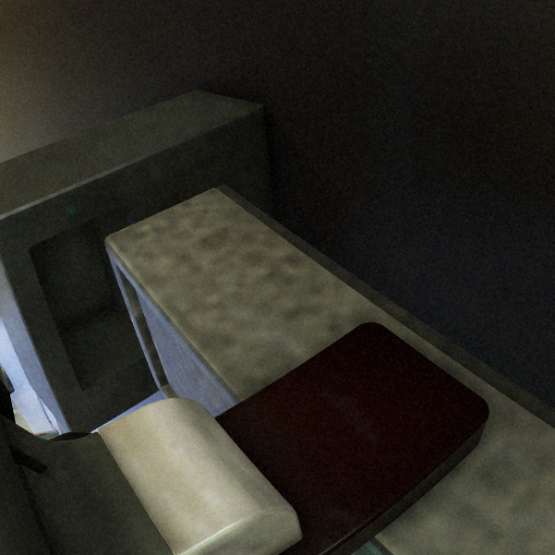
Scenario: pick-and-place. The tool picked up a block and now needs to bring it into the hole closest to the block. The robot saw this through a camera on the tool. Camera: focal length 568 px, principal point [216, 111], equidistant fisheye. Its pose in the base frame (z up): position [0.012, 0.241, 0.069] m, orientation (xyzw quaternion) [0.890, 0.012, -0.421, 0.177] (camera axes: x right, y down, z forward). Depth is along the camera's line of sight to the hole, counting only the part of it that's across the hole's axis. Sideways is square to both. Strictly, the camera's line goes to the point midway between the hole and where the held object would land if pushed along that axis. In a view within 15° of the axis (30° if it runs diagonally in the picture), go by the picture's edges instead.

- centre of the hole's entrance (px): [103, 303]
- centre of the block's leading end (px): [184, 292]
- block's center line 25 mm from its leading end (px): [247, 357]
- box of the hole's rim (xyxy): [27, 200, 164, 394]
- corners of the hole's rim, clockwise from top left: [27, 247], [130, 200], [164, 345], [80, 394]
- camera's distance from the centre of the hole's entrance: 16.0 cm
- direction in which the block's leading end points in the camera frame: [-0.53, -0.29, 0.80]
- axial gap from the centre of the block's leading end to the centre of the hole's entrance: 31.1 mm
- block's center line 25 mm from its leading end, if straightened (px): [262, 341]
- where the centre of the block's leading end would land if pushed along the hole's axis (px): [114, 245]
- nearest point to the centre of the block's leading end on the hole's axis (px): [170, 358]
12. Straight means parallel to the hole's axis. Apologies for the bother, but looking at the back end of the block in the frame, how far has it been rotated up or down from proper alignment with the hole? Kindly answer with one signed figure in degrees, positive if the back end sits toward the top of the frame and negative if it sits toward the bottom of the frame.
-10.2°
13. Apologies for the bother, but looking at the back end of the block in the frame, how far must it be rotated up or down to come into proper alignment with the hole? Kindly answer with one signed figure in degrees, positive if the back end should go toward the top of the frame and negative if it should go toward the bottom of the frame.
+10.2°
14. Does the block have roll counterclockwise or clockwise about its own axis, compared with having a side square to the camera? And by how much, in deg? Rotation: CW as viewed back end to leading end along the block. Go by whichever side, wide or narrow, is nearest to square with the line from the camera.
20.7 deg clockwise
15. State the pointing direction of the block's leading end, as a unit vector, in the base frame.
[-0.98, 0.08, -0.16]
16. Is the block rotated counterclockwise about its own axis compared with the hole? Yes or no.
yes
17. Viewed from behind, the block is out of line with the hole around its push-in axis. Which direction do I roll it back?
Clockwise
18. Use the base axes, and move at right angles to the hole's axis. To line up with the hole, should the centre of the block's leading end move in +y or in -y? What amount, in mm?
15.7 mm -y
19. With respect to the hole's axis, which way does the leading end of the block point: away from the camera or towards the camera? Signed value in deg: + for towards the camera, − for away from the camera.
-0.7
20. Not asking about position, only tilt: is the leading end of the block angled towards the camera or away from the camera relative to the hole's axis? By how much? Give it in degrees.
0.7 deg away
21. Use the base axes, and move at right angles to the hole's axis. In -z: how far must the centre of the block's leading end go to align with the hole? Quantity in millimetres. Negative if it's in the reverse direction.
-7.6
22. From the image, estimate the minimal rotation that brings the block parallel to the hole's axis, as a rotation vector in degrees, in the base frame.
[0, 9, 5]
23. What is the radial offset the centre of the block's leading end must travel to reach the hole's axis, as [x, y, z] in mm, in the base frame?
[0.0, -15.7, 7.6]
